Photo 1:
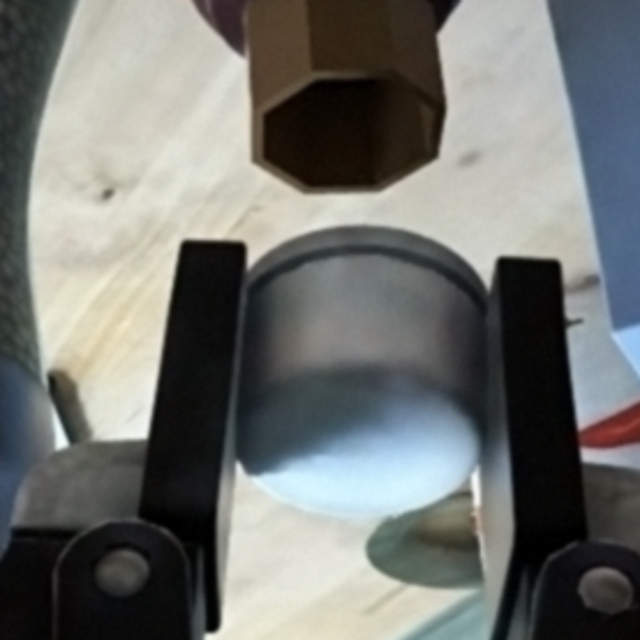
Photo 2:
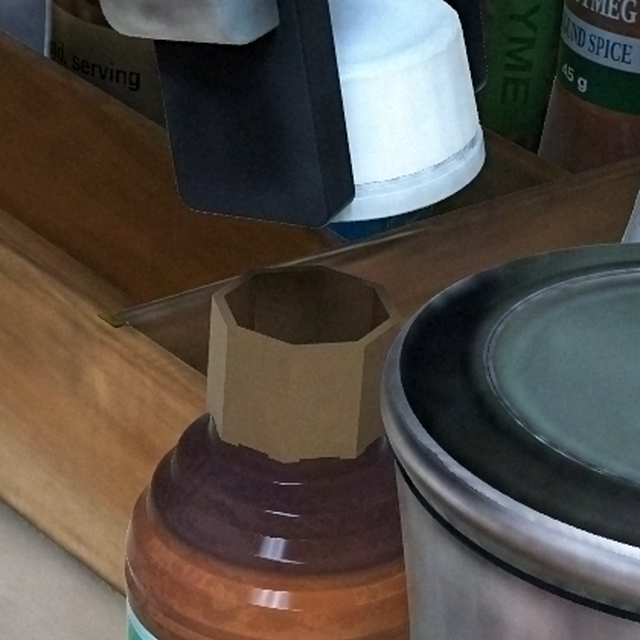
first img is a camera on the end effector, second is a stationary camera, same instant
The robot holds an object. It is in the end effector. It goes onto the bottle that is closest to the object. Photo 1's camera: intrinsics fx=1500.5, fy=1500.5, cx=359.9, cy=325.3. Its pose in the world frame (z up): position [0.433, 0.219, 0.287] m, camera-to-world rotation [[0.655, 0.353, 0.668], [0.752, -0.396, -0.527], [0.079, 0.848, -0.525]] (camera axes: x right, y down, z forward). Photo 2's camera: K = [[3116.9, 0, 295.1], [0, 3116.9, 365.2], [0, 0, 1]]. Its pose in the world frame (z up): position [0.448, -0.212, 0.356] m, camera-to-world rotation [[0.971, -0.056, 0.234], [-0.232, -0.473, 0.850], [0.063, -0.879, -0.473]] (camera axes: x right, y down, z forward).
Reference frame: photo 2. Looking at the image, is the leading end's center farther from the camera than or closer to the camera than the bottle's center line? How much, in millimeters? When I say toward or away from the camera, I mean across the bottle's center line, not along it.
Closer, 2.8 mm

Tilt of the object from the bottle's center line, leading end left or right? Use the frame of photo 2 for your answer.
Right

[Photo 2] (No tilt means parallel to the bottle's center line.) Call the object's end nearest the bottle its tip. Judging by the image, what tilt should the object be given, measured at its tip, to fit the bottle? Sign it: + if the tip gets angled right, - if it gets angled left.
-11°

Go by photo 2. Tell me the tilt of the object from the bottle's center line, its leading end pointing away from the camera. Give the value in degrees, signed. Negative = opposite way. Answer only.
1
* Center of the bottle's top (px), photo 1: [347, 135]
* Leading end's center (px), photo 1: [362, 315]
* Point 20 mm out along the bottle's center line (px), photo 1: [360, 274]
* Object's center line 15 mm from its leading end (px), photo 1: [360, 418]
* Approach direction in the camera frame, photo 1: [-0.08, -0.85, 0.52]
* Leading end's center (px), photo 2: [365, 168]
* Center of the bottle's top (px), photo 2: [306, 306]
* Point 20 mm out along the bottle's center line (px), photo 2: [317, 165]
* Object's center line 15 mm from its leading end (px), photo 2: [350, 58]
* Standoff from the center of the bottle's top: 21.3 mm
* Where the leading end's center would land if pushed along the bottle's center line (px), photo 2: [353, 320]
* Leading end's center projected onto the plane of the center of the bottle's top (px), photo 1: [348, 169]

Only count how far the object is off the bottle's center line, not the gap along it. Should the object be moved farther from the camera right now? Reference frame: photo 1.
No

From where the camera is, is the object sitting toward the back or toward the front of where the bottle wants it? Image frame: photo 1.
back
